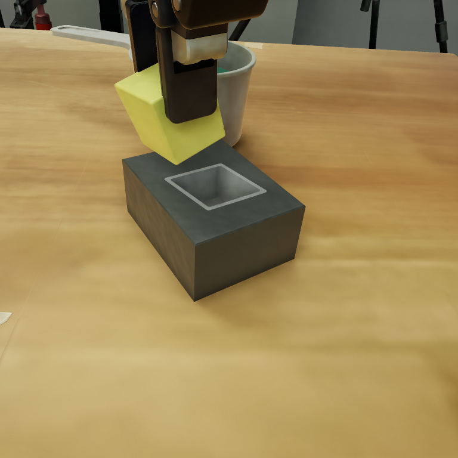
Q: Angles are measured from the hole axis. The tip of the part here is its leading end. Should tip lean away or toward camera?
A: toward
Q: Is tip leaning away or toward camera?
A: away
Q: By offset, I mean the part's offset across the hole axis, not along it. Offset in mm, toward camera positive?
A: -7.2 mm
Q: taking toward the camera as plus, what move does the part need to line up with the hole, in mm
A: +7.2 mm
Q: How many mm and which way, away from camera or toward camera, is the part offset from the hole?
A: 7.2 mm away from the camera.
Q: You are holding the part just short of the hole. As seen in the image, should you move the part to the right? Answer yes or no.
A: Yes
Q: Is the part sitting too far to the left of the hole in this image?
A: Yes
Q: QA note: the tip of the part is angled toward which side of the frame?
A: Right
